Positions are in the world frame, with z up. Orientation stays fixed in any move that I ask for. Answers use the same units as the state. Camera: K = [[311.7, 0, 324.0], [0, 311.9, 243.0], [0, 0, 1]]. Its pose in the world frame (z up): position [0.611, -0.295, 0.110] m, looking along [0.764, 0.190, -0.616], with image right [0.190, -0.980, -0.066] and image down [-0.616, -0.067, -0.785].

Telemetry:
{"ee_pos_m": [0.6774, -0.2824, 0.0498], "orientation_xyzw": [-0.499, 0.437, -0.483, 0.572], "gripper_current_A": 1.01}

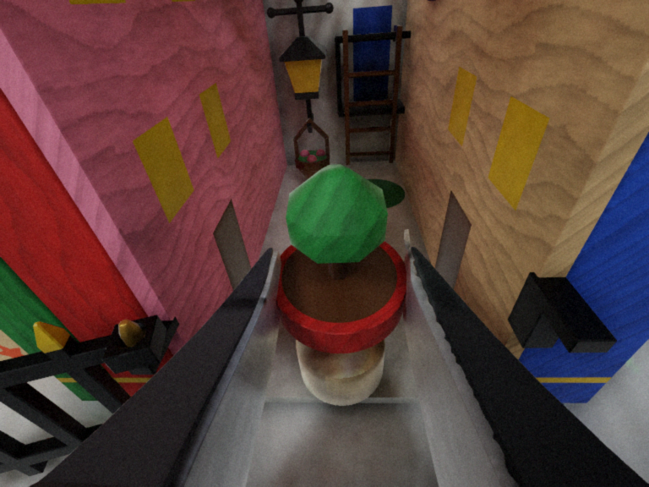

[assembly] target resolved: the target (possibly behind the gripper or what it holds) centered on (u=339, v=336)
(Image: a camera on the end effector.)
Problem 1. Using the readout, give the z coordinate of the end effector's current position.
0.0498
